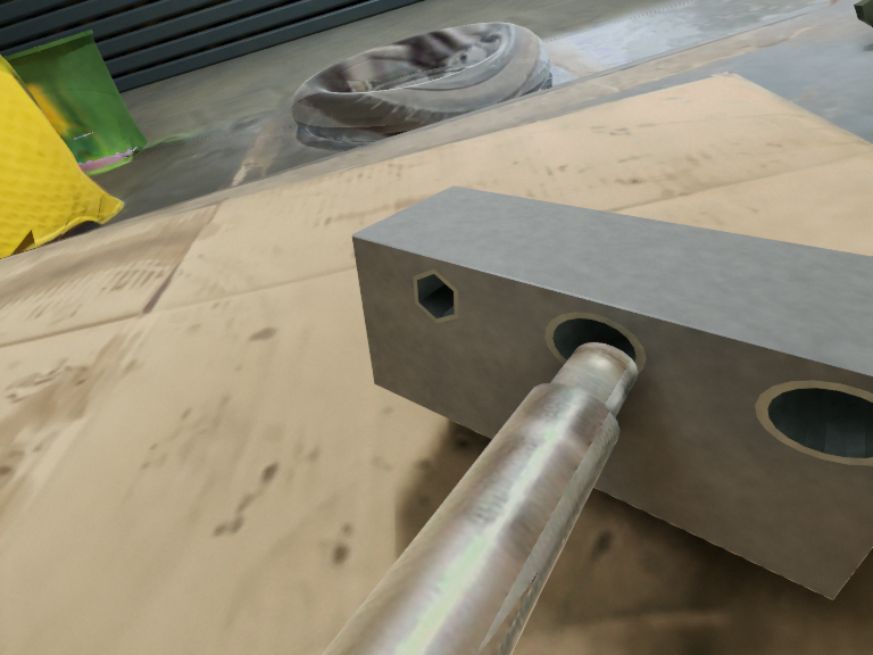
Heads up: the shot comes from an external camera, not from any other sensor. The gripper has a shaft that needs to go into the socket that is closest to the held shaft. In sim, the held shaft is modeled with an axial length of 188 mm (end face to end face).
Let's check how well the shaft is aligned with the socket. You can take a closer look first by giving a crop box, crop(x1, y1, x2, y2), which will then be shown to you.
crop(420, 240, 810, 630)
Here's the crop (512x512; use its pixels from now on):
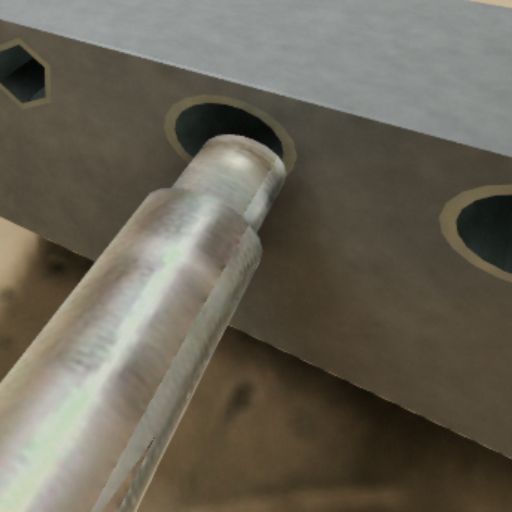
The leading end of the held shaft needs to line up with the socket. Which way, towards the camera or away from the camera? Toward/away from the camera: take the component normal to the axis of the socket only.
away
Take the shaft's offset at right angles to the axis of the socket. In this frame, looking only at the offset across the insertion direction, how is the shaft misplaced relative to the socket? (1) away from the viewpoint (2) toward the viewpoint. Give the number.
2
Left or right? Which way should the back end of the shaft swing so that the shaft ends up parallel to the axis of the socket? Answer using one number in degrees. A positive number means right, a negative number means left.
-1
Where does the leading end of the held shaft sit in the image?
(243, 162)
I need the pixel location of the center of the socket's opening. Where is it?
(226, 140)
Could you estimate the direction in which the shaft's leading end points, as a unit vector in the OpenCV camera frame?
[0.58, -0.48, 0.66]
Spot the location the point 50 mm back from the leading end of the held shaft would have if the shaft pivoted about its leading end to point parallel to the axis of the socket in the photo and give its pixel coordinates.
(53, 437)
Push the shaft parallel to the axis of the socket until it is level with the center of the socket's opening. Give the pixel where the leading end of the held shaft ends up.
(255, 144)
